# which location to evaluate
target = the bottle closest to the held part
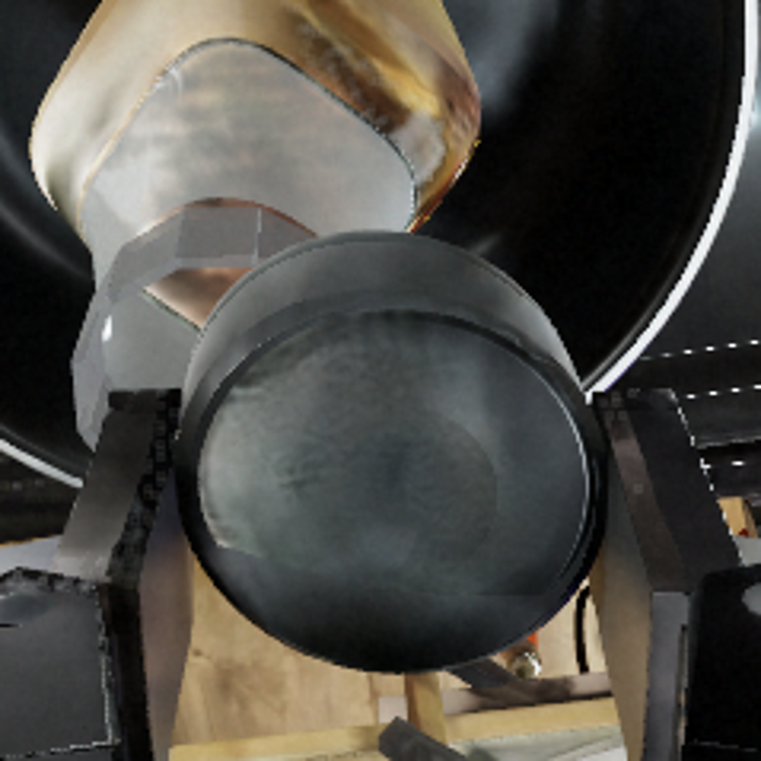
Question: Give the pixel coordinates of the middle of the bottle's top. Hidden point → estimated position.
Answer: [221, 394]

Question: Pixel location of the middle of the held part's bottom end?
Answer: [381, 412]

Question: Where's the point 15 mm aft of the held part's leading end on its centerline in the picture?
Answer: [387, 476]

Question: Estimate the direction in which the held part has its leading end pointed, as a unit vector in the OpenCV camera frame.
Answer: [0.04, -0.36, 0.93]

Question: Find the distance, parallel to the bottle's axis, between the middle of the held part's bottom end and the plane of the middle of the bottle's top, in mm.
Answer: 18 mm

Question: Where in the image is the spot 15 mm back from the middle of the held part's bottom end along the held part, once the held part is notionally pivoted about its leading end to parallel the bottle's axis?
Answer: [389, 487]

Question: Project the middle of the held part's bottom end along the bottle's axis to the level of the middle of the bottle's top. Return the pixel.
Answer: [373, 339]

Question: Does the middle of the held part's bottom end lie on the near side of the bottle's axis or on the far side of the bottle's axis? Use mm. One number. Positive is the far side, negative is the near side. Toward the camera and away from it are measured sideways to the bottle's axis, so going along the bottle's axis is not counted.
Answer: -7

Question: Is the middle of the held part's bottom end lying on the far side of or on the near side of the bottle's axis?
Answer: Near side

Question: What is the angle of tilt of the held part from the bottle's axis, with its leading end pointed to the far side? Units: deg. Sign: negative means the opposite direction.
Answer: 4.2

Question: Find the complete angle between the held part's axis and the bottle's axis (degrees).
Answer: 4.3°
